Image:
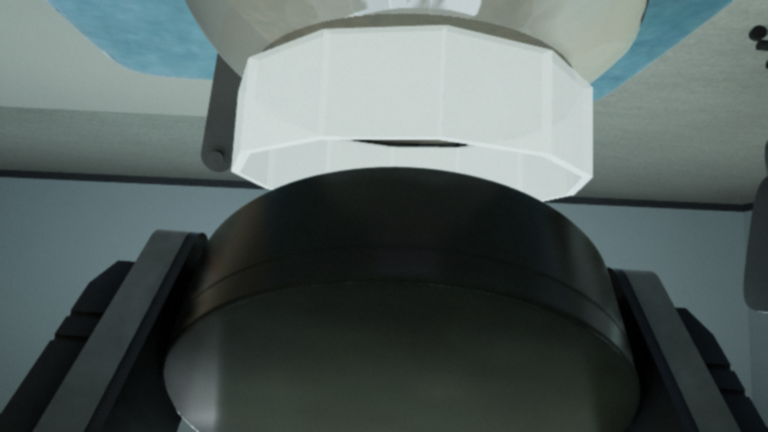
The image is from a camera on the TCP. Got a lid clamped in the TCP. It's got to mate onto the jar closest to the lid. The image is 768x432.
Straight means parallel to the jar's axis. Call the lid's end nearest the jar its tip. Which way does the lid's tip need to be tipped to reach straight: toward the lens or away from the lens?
Toward the lens, by 36°.
